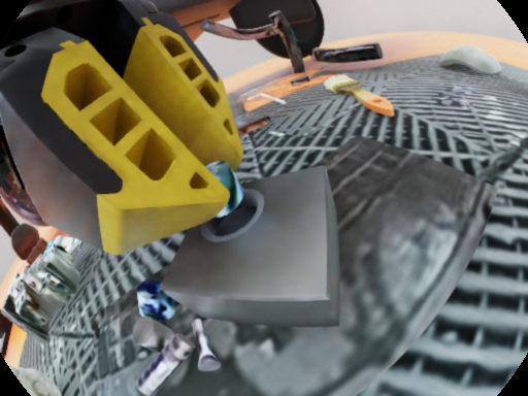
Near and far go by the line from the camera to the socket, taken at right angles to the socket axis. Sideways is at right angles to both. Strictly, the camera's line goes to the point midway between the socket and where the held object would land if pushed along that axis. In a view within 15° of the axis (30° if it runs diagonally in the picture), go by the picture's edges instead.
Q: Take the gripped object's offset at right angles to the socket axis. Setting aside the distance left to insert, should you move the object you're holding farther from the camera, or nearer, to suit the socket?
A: Nearer

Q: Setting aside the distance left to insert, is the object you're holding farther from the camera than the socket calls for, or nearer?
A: Farther

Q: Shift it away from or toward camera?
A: Toward
